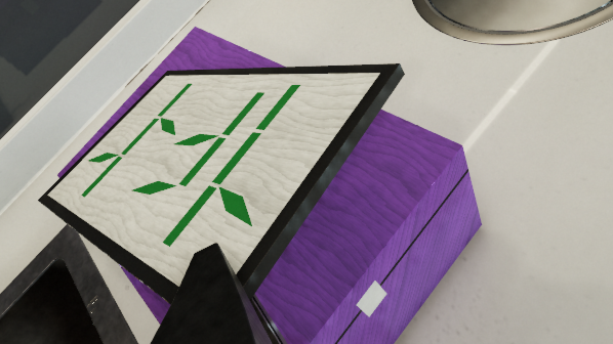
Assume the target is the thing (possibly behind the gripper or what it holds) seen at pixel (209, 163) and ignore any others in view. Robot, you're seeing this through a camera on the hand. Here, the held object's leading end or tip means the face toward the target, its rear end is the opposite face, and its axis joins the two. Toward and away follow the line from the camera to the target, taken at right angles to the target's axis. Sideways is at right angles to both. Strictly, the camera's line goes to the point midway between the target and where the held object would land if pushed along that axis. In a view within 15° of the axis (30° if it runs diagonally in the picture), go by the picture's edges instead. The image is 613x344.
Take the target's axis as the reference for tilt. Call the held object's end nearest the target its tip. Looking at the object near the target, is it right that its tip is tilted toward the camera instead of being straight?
Yes
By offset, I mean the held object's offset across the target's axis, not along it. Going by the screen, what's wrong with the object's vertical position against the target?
It's low
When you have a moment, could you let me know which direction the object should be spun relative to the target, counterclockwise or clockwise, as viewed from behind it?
Clockwise
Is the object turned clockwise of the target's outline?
No.
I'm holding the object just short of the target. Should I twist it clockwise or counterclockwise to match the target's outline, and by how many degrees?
Clockwise, 12.5 degrees.
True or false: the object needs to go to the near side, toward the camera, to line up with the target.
False
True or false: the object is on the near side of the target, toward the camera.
True
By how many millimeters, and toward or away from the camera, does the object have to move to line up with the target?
17 mm away from the camera.
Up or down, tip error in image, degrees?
Down 6.5°
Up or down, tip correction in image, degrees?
Up 6.5°
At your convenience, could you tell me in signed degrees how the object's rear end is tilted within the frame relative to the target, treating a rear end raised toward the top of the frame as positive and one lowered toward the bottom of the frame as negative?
+6.5°
